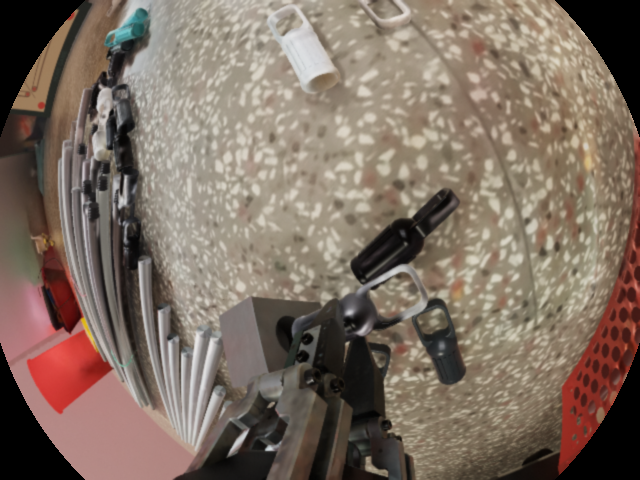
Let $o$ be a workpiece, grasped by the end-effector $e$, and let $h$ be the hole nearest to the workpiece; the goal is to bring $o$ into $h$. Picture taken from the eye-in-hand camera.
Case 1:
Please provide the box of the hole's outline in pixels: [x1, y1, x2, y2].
[275, 315, 306, 354]

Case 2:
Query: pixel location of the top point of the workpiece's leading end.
(297, 318)

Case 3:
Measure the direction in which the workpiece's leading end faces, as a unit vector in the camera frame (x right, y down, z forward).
[-0.79, 0.51, 0.34]

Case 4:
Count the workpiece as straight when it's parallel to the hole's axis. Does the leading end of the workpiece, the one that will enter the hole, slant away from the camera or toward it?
toward

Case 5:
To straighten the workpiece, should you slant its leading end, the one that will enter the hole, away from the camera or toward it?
away

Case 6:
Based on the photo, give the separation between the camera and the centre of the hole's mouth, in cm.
16.2 cm

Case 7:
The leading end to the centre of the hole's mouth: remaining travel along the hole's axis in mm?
9 mm

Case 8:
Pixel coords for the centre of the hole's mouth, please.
(292, 334)

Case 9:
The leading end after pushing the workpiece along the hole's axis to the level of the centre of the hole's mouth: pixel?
(296, 340)

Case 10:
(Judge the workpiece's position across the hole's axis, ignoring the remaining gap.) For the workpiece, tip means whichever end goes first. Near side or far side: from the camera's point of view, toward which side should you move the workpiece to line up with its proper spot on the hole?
Near side

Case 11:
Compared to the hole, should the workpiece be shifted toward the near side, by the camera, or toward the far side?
Toward the near side, 2 mm.

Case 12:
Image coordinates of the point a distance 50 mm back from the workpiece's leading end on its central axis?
(372, 307)

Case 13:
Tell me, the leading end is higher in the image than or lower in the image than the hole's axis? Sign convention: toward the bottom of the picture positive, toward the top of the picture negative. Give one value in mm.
5

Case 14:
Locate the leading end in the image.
(305, 337)
